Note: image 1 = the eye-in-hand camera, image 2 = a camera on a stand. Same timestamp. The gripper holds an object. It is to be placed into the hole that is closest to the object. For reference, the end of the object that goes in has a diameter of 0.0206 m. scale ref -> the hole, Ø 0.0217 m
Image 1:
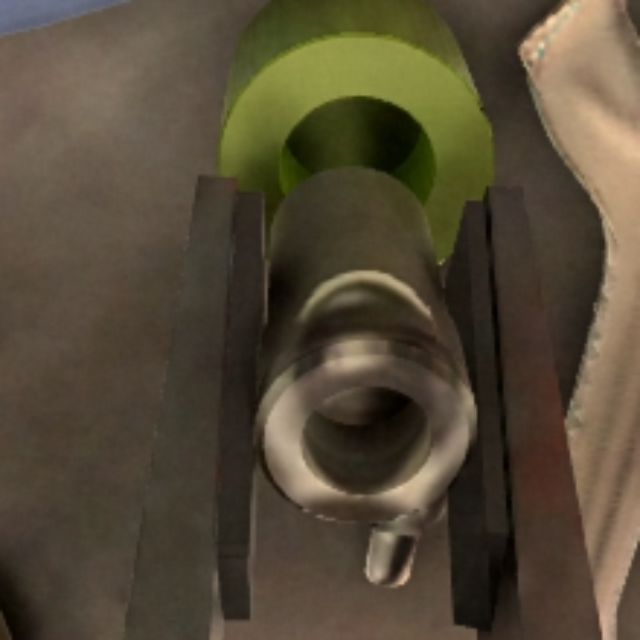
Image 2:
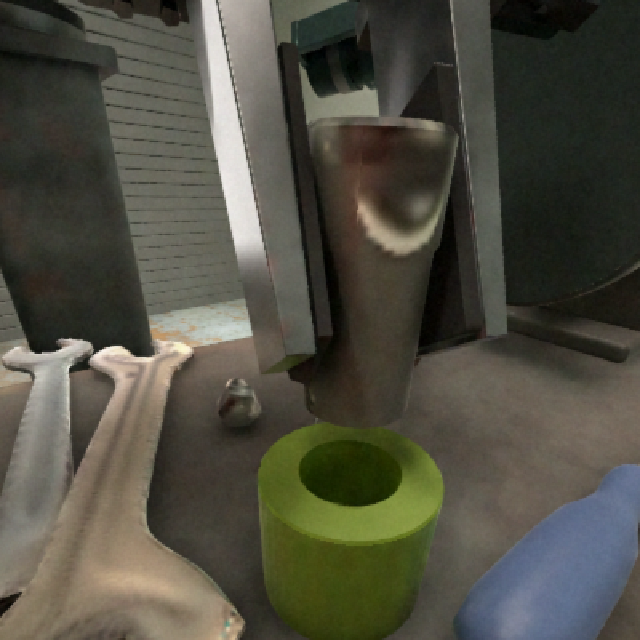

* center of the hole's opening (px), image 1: (358, 170)
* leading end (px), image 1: (350, 239)
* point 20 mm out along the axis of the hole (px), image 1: (365, 234)
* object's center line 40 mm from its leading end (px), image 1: (368, 415)
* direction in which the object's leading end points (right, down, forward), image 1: [-0.11, -0.48, 0.87]
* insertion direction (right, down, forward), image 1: [-0.11, -0.49, 0.87]
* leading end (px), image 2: (355, 400)
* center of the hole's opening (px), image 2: (350, 469)
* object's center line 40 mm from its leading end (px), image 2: (376, 160)
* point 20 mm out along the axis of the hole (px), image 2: (357, 383)
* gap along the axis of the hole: 1.5 cm
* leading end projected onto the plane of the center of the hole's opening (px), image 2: (350, 458)
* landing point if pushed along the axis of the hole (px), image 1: (346, 193)

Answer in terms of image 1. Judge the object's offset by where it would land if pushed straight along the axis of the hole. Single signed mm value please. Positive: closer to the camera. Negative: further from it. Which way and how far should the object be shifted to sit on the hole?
3

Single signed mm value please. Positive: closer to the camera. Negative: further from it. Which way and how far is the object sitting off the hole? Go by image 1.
-3

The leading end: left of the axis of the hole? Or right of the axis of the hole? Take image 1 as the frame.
left
